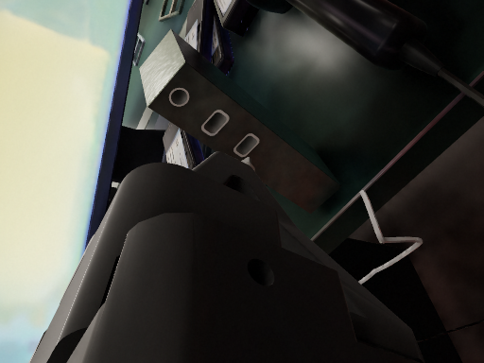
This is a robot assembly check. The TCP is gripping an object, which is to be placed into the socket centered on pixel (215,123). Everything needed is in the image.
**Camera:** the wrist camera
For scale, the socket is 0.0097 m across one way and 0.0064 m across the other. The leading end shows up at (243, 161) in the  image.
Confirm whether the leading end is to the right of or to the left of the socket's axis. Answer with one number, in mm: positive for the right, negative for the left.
3.5

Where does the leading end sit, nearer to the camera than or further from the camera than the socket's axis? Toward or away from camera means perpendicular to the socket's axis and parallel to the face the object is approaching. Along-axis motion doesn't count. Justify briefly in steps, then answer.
Leading end at (243, 161), socket at (215, 123)
Gap along the axis ≈ 22.5 mm
Pushed straight in, it lands at (228, 131)
Its miss has a component of 13.6 px further from the camera
Scale that way ≈ 1.99 px/mm
Offset = 13.6 / 1.99 = 6.8 mm
Final answer: further

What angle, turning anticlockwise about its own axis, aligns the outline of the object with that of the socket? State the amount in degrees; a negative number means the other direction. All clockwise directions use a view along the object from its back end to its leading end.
10

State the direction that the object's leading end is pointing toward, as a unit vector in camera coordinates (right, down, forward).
[0.01, -0.58, 0.82]
